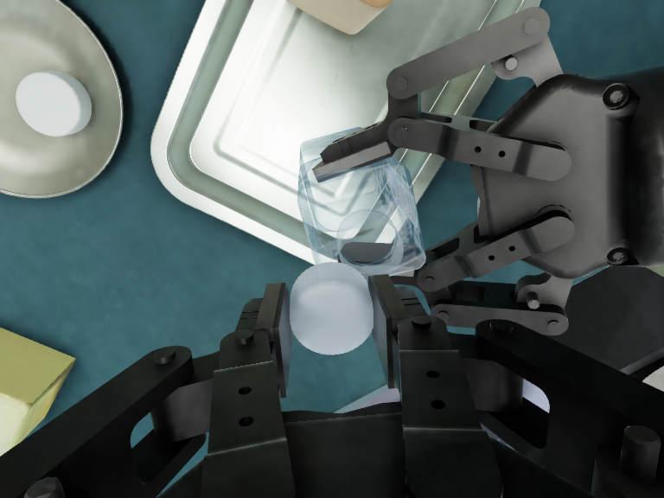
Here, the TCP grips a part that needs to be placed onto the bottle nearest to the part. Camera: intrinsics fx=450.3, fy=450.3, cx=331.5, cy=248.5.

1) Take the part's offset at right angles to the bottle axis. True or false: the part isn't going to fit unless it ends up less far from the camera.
True

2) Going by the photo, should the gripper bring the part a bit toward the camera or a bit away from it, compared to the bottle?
A bit toward the camera, 11.4 mm.
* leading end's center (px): (330, 298)
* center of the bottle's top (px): (365, 235)
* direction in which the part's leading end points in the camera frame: [-0.05, -0.37, 0.93]
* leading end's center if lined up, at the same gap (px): (374, 258)
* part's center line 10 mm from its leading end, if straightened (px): (332, 311)
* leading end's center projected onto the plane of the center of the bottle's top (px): (327, 271)
